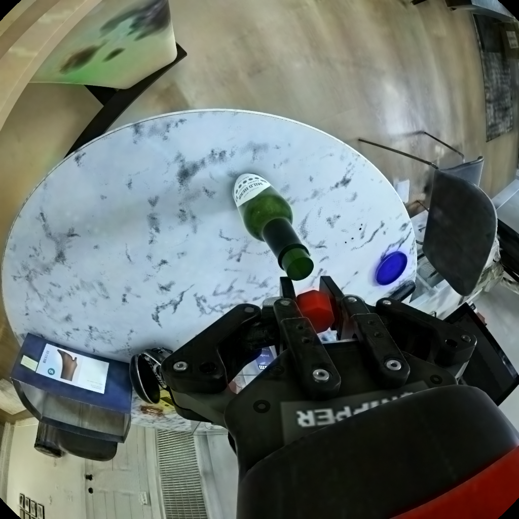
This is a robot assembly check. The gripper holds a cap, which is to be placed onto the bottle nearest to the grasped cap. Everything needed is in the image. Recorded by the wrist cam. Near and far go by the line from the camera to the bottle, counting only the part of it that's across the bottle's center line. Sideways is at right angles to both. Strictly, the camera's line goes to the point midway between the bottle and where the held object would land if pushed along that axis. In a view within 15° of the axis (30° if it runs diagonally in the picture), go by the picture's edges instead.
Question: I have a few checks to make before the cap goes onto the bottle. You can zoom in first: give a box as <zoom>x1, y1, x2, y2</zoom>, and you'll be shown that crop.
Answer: <zoom>250, 230, 370, 350</zoom>
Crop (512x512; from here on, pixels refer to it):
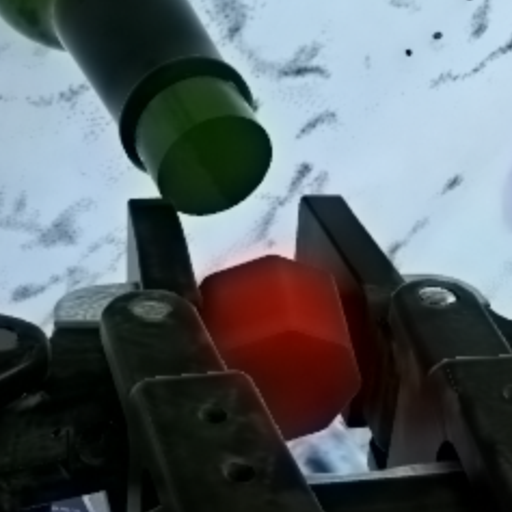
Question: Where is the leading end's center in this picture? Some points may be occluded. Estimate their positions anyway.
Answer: [261, 320]
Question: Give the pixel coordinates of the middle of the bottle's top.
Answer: [216, 167]
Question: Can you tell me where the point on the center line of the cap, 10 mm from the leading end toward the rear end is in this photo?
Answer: [272, 369]
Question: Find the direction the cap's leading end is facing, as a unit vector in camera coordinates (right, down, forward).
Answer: [0.00, -0.53, 0.85]
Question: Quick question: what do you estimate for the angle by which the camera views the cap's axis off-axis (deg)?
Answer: 44°
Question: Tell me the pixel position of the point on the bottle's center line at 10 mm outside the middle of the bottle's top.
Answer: [239, 205]
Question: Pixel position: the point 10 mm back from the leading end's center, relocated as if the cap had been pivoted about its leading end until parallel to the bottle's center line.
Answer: [288, 370]
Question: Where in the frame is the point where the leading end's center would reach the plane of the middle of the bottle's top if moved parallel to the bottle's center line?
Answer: [190, 193]
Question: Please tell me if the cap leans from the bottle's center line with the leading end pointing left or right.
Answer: Right
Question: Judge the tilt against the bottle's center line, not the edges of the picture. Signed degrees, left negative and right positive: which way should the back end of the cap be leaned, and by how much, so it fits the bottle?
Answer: +10°
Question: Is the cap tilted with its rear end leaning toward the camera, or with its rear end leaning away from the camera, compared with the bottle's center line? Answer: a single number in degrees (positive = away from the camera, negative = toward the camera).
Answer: -9
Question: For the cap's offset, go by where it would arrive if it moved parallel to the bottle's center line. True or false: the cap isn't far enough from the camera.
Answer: False
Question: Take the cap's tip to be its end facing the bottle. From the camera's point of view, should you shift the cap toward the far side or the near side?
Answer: The near side
